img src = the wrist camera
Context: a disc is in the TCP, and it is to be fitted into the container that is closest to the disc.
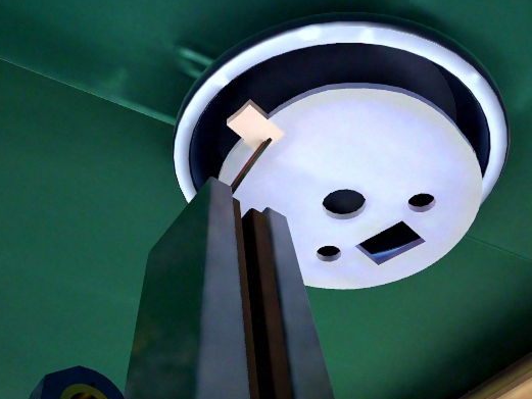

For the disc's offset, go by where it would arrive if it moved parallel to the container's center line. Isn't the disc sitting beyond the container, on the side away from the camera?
Yes
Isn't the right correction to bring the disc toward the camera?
Yes
